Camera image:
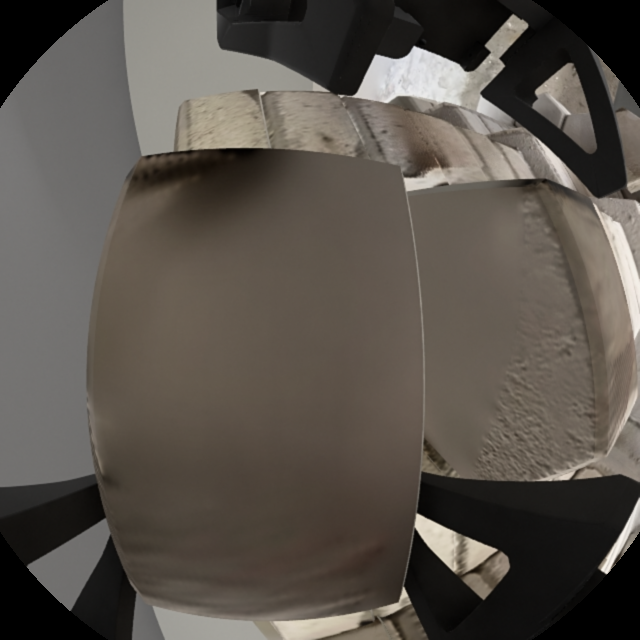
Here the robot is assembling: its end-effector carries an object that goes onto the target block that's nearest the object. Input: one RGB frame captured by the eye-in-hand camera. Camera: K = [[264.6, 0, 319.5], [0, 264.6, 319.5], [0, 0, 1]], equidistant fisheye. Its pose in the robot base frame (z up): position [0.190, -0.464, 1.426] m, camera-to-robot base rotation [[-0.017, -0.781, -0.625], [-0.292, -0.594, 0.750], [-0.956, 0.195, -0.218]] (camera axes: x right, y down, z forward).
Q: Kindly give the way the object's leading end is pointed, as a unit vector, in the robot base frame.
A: [-0.14, -0.18, -0.97]
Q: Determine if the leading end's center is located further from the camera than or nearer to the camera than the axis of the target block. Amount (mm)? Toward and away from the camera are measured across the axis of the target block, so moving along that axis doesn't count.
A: 8 mm further
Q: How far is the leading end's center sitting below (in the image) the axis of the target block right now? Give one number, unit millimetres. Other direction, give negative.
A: -3
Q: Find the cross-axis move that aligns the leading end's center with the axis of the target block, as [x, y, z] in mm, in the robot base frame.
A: [5.3, -7.0, 0.0]
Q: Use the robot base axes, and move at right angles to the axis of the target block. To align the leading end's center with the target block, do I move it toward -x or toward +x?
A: +x
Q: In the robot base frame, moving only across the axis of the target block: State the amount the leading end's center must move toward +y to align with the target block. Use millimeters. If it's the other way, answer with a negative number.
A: -7
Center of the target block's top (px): (444,351)
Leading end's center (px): (329,380)
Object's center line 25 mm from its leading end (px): (284,380)
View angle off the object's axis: 78 deg
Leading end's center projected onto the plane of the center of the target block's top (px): (436,349)
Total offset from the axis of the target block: 9 mm
